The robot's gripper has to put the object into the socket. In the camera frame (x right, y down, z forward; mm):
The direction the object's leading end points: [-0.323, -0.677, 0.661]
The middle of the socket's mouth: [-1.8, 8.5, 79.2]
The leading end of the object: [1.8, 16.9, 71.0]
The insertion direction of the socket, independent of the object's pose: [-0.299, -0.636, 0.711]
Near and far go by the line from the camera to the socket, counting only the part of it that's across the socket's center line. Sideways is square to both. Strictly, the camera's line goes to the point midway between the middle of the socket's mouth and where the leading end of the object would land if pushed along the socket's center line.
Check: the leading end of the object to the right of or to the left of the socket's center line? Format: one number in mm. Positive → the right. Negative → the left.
-0.2
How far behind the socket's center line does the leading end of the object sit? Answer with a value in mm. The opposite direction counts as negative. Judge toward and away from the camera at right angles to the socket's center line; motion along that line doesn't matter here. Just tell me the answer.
0.8
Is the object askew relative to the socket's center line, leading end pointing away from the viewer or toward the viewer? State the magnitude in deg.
4° toward
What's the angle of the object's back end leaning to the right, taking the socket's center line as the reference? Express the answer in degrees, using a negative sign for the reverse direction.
1
